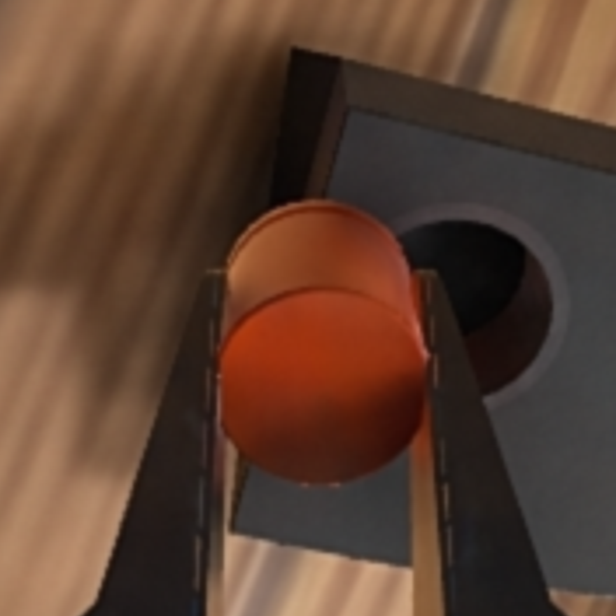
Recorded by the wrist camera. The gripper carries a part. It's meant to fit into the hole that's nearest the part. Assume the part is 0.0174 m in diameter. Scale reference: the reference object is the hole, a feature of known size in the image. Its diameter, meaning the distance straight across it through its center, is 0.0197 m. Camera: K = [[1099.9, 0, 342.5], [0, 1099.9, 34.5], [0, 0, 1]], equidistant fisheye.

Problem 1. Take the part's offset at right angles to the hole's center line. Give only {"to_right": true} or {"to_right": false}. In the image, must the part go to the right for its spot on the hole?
{"to_right": true}
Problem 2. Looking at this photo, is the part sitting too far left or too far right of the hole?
It's sitting too far left.
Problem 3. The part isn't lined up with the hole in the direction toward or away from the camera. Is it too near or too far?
Too near
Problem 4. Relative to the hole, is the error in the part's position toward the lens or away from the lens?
Toward the lens
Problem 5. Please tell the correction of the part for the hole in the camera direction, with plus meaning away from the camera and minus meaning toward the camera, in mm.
+5.2 mm
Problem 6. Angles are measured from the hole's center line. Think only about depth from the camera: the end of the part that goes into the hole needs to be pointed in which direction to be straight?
Toward the camera
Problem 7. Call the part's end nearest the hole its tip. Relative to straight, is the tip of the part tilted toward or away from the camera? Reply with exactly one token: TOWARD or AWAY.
AWAY
